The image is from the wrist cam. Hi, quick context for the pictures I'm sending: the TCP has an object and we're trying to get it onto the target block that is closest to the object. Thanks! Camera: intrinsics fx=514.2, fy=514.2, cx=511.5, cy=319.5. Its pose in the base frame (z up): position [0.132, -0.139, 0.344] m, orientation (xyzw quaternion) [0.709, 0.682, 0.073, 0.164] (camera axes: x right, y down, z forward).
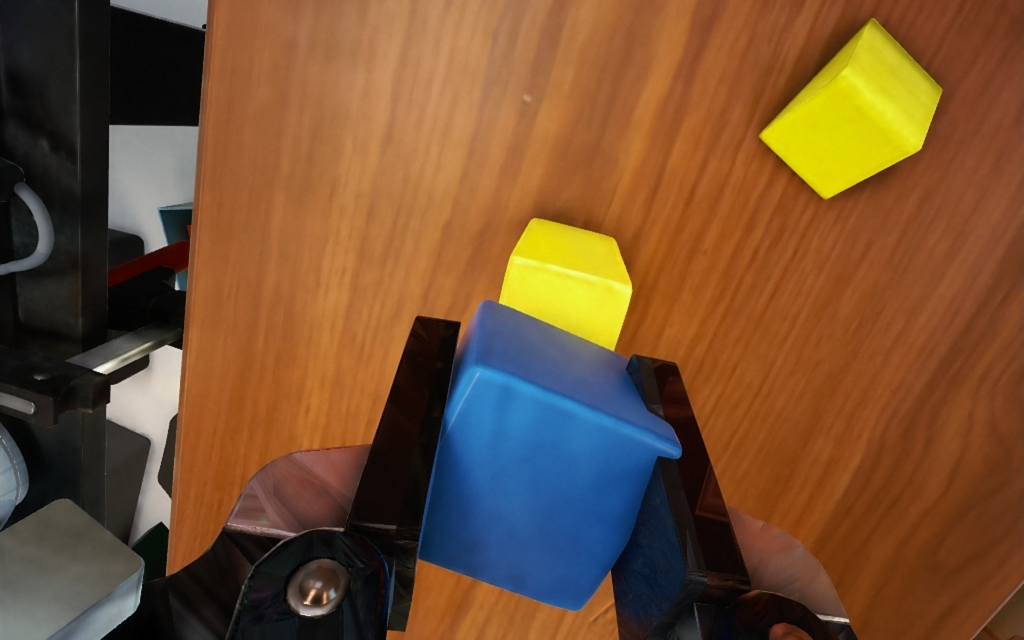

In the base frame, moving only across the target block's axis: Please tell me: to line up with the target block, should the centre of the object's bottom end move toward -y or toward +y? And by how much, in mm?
+y, 5.0 mm
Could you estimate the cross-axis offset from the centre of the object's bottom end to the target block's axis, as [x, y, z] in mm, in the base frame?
[-2.7, 5.0, 0.0]
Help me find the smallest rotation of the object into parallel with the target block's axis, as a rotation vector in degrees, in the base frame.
[8, 1, 0]
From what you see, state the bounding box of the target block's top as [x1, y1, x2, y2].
[482, 254, 636, 399]
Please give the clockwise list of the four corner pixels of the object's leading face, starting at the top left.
x=481, y=291, x=633, y=357, x=559, y=487, x=417, y=431
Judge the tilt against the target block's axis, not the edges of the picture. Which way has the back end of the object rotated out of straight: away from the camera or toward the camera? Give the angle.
Toward the camera, 2°
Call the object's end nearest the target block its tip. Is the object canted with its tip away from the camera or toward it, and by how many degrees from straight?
Tip away from the camera, 2°
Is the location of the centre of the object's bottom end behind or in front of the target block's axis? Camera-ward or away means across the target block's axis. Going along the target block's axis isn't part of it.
behind
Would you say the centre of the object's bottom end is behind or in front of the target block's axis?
behind
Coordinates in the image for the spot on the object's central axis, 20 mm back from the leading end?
x=527, y=456
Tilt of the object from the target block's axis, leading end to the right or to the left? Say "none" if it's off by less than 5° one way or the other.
left
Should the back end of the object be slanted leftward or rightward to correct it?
It should be slanted leftward.
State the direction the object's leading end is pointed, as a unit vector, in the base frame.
[0.02, -0.13, -0.99]
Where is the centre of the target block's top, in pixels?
x=555, y=329
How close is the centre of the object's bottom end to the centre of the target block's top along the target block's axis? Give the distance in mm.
27.5 mm
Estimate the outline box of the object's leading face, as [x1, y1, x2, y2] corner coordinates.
[417, 291, 633, 487]
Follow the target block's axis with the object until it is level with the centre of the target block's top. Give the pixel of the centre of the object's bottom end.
x=534, y=340
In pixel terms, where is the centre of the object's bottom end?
x=523, y=395
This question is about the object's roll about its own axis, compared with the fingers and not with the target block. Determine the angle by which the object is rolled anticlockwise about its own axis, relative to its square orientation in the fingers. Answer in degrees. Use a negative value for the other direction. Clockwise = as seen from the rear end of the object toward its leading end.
-13
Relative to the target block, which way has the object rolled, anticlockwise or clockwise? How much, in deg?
clockwise, 12°
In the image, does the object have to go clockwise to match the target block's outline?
No.
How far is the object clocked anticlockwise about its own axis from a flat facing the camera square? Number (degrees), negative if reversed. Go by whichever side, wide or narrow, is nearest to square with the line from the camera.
-29
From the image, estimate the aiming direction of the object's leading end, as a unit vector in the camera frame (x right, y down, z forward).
[-0.01, -0.31, 0.95]
